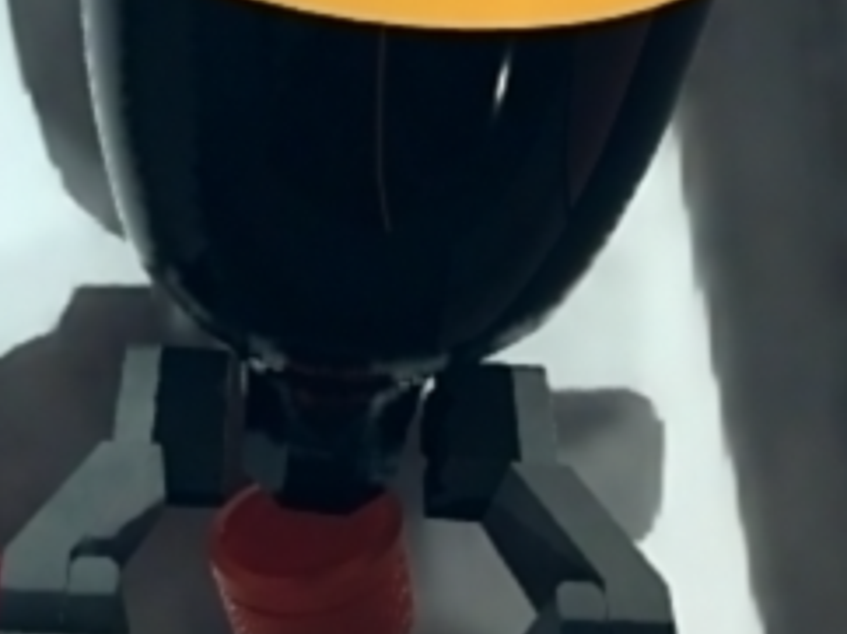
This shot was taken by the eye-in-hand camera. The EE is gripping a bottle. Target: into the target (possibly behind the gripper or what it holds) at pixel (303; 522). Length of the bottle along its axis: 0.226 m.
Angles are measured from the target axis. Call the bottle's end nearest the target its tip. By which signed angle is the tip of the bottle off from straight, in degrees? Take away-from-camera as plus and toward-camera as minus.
+16°
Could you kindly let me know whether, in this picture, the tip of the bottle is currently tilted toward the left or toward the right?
The tip is tilted toward the left.
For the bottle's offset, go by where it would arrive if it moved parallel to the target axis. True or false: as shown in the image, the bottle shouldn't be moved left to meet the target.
False
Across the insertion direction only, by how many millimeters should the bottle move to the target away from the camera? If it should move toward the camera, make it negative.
-7.9 mm
